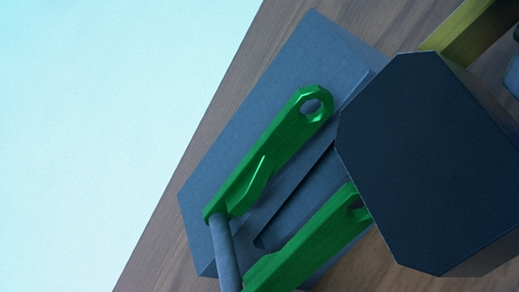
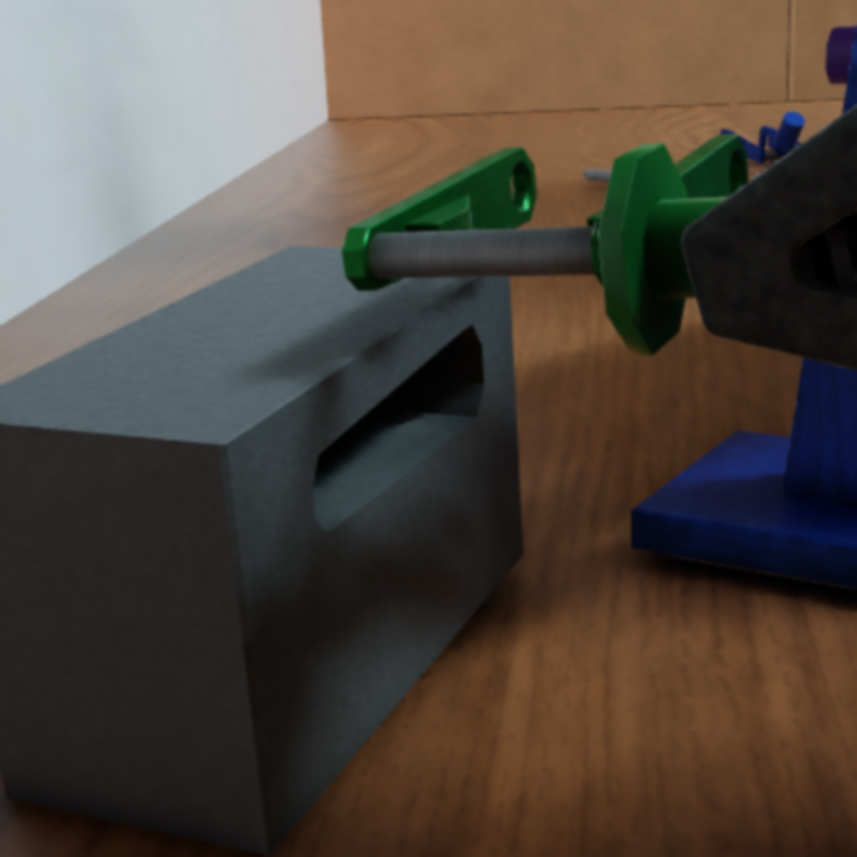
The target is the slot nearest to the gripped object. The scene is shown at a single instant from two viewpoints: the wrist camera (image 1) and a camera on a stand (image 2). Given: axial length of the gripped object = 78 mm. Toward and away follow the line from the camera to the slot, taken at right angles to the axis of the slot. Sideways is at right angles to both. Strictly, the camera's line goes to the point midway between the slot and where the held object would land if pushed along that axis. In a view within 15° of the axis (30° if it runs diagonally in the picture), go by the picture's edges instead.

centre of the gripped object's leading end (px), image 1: [260, 159]
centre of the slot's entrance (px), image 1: [310, 192]
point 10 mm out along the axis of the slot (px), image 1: [320, 210]
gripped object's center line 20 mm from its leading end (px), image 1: [274, 202]
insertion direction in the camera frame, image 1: [-0.31, -0.63, 0.71]
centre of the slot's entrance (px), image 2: [408, 425]
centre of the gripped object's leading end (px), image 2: [439, 217]
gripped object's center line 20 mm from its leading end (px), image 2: [545, 213]
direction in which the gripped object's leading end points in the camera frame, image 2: [-0.88, -0.03, 0.47]
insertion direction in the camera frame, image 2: [-0.91, -0.08, 0.40]
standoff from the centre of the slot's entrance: 4 mm
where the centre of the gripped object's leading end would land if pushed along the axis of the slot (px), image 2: [416, 217]
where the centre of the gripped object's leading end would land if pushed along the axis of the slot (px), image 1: [257, 151]
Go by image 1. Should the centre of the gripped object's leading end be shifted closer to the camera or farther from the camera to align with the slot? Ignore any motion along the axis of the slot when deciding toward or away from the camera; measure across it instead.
farther
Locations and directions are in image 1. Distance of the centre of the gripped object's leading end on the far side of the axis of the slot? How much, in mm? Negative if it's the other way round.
-35
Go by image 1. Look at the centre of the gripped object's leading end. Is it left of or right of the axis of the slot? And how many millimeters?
11 mm left
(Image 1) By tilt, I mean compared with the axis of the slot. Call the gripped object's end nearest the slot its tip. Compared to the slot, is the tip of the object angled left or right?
Right.
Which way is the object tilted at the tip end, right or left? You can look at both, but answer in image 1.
Right
